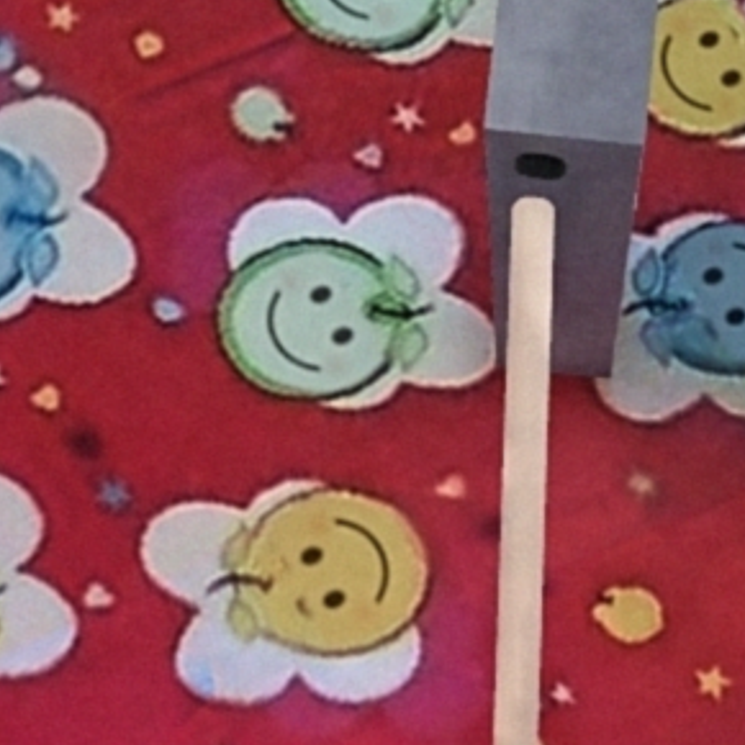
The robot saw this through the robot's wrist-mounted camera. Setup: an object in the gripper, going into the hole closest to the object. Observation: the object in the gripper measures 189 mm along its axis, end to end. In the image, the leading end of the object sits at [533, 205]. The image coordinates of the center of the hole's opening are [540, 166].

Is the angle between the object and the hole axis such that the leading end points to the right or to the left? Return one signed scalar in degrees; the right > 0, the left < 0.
-3.8

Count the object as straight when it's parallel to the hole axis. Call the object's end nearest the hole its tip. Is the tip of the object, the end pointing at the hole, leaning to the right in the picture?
No

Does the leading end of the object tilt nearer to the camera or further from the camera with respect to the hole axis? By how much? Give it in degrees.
0.5 degrees further

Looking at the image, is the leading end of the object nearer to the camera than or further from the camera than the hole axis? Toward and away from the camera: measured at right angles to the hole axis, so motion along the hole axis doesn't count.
nearer

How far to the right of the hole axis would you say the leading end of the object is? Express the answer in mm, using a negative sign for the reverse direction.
0
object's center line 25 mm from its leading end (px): [526, 418]
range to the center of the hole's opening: 19.7 cm
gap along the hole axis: 6 mm
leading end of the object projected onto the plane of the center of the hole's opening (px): [538, 156]
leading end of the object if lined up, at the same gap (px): [535, 215]
